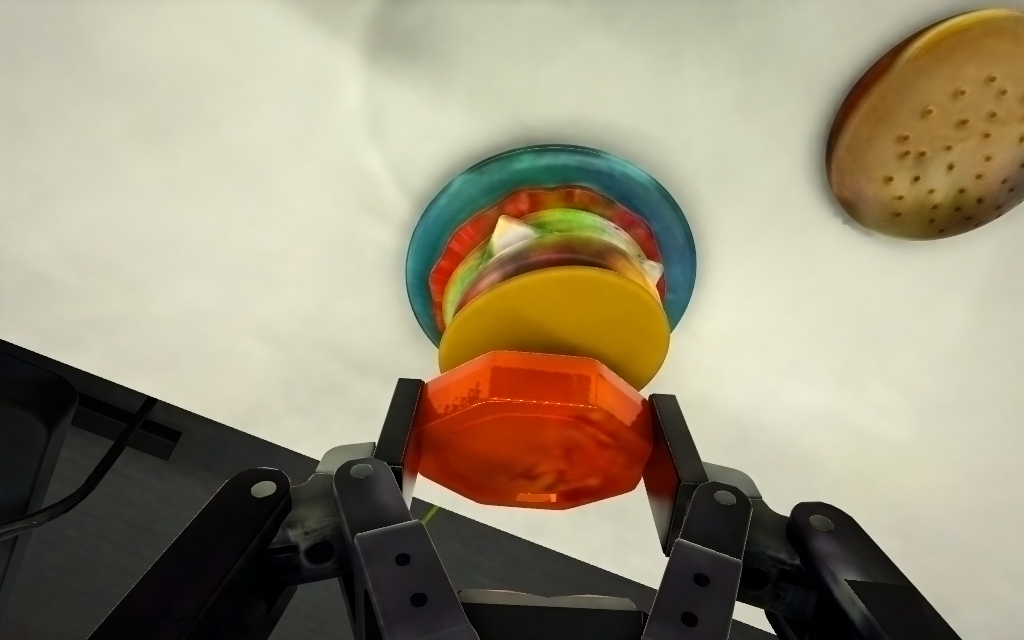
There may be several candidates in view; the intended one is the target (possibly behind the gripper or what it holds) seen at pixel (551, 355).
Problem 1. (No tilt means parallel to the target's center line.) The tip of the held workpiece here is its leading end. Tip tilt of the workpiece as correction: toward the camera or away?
As correction, the tip should be tilted 14° away from the camera.

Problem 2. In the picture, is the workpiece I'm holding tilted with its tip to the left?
No

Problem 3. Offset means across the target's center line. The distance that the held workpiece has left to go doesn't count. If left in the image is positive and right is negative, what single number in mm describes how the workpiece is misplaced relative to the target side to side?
+6 mm

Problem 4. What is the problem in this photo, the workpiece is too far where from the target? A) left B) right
A

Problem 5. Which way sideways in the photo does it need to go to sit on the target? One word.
right

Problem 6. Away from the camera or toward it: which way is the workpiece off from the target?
away

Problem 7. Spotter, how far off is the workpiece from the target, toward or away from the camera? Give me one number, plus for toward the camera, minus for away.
-4 mm

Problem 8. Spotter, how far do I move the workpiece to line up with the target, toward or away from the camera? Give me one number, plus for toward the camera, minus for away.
+4 mm
